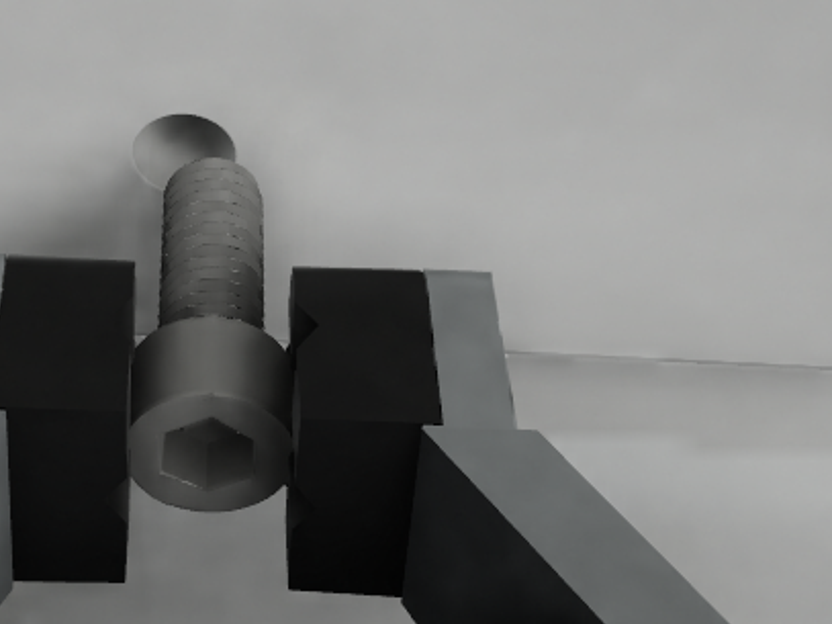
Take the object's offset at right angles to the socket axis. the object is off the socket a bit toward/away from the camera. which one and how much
toward, 3 mm
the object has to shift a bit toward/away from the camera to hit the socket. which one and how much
away, 3 mm
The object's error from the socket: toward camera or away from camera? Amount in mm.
Toward camera, 3 mm.
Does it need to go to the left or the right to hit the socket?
left
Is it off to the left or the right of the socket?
right
